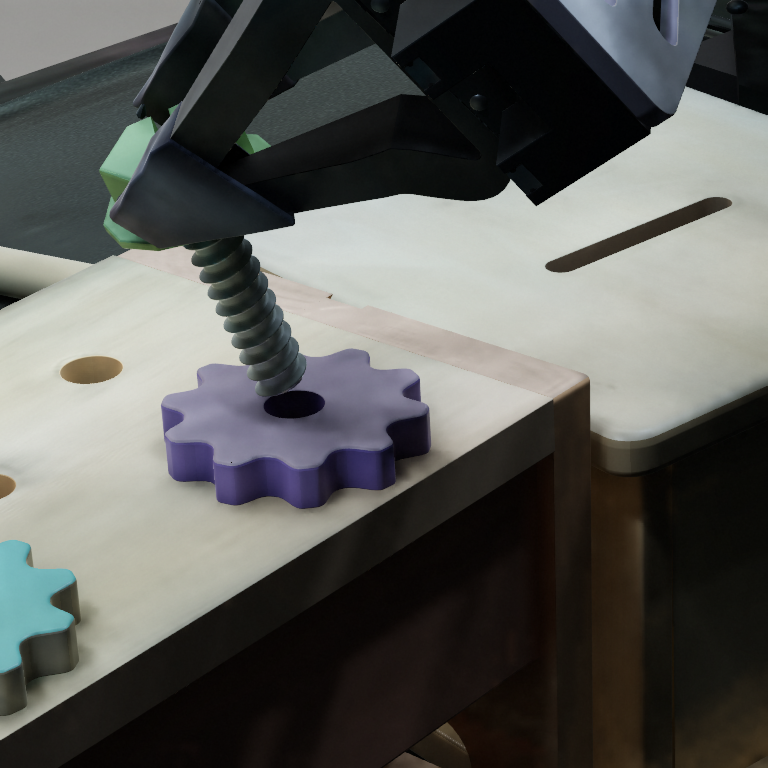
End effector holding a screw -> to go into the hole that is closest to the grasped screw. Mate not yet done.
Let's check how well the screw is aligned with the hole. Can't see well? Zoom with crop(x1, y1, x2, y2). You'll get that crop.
crop(120, 160, 440, 480)
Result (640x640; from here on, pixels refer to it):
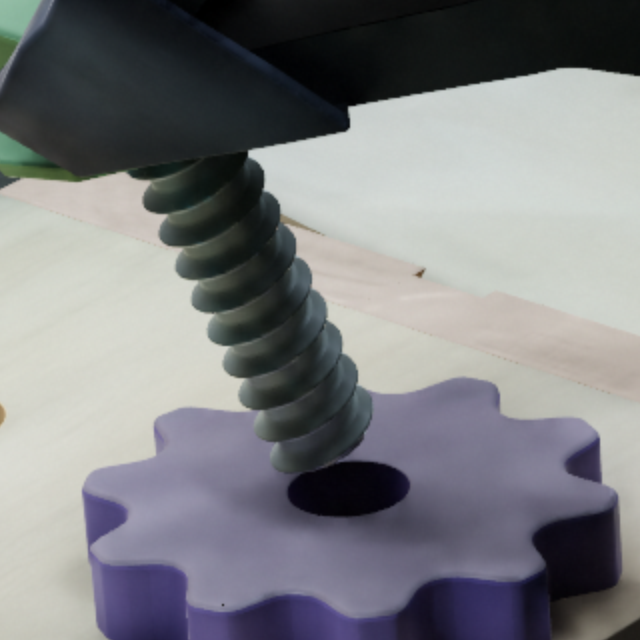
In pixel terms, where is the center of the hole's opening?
(348, 487)
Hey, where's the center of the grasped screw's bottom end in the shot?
(323, 447)
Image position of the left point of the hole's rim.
(287, 492)
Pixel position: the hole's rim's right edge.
(410, 483)
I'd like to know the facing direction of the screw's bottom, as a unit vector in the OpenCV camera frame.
[0.35, 0.77, 0.54]
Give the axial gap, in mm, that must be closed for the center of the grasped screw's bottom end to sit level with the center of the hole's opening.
4 mm
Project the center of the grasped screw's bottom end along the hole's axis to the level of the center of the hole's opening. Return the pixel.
(326, 483)
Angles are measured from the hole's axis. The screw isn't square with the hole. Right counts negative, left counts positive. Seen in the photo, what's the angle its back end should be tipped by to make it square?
-18°
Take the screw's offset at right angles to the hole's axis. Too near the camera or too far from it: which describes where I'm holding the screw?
Too far from it.
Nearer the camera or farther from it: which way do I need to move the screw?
Nearer the camera.
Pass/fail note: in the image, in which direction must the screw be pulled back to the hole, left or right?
Right
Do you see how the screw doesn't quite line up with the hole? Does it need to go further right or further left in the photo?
It needs to go further right.
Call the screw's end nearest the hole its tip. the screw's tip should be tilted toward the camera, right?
yes
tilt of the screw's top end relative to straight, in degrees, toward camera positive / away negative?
+7°
